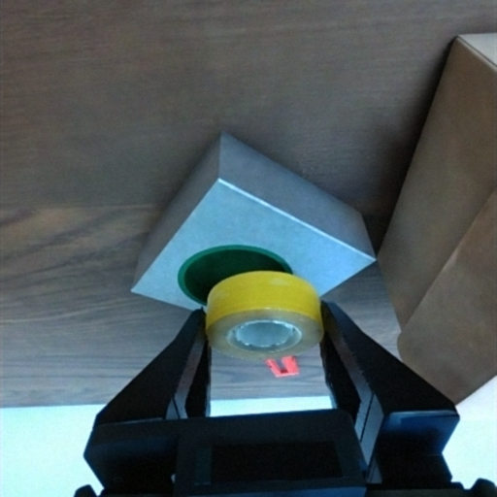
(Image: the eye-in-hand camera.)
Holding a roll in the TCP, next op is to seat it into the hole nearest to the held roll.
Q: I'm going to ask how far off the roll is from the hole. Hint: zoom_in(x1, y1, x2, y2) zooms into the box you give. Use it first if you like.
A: zoom_in(110, 170, 360, 420)
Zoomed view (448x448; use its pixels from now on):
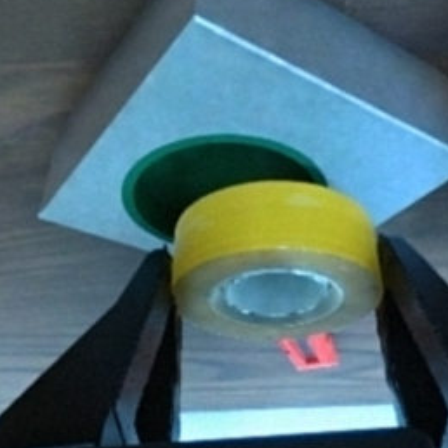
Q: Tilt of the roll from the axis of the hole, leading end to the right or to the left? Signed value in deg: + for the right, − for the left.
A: 1.0
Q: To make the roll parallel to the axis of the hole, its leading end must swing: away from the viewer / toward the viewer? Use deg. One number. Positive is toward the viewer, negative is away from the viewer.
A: -1.2
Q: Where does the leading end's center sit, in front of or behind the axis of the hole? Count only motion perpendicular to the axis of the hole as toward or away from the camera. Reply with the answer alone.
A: In front
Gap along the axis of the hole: 16.6 mm
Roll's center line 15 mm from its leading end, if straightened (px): (276, 285)
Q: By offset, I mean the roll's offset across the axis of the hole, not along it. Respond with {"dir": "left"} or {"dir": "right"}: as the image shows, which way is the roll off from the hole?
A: {"dir": "right"}
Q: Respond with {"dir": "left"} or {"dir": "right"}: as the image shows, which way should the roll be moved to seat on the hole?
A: {"dir": "left"}
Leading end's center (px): (273, 236)
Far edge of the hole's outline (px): (229, 247)
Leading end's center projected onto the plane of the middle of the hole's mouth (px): (271, 187)
